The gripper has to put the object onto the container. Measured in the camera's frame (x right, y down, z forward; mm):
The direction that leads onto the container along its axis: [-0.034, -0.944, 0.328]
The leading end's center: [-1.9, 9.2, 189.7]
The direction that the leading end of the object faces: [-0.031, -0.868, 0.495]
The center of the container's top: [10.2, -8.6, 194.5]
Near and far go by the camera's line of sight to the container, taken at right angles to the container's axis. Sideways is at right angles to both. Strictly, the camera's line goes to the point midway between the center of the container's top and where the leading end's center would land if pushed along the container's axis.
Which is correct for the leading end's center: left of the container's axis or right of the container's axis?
Left
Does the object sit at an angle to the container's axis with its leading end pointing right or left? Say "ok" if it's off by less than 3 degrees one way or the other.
ok
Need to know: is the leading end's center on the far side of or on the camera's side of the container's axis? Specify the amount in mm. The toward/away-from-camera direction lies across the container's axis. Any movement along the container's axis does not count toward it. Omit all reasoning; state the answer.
Far side, 0.9 mm
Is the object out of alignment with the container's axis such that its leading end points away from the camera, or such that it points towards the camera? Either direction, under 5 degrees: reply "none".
Away
